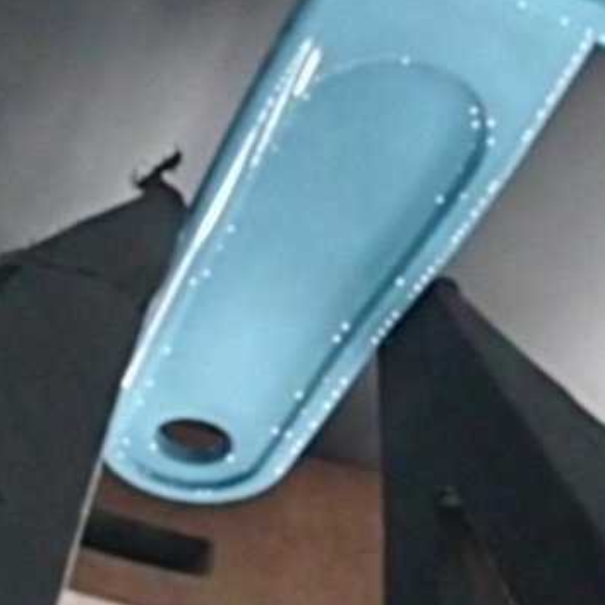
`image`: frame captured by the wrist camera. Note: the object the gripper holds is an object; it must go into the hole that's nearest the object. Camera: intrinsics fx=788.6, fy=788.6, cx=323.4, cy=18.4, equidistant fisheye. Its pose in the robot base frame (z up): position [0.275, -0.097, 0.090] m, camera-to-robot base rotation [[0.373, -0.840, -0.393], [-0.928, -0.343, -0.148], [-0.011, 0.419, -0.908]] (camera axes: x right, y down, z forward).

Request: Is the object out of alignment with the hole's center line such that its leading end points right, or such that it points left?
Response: left
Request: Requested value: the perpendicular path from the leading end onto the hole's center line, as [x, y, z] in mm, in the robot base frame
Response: [0.0, 0.1, -0.2]
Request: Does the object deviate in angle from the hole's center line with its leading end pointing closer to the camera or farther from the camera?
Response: closer
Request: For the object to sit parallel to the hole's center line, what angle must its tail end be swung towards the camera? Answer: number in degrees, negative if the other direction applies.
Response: 3
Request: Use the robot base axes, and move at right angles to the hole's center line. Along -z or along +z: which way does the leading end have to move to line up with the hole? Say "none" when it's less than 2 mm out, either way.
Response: none
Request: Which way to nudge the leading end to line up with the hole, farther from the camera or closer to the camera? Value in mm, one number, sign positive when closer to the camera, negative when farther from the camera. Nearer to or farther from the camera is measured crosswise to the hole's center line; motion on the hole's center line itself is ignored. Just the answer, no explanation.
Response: 0
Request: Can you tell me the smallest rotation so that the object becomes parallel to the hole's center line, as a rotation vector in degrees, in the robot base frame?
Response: [0, -2, 4]
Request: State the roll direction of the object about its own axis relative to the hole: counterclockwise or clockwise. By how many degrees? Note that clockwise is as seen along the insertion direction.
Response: 0°
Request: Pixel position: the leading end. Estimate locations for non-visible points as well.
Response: [161, 478]
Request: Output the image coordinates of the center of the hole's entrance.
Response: [128, 539]
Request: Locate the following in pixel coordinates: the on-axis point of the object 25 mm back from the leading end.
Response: [223, 387]
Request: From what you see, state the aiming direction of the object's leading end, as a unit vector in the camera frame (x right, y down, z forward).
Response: [-0.44, 0.83, 0.35]
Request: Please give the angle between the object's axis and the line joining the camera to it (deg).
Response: 35
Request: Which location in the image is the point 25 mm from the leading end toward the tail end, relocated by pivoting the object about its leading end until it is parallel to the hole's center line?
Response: [209, 387]
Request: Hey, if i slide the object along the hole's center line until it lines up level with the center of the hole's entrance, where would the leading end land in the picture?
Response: [128, 540]
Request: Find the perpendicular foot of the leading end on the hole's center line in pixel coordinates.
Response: [161, 477]
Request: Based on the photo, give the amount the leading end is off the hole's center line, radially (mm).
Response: 0
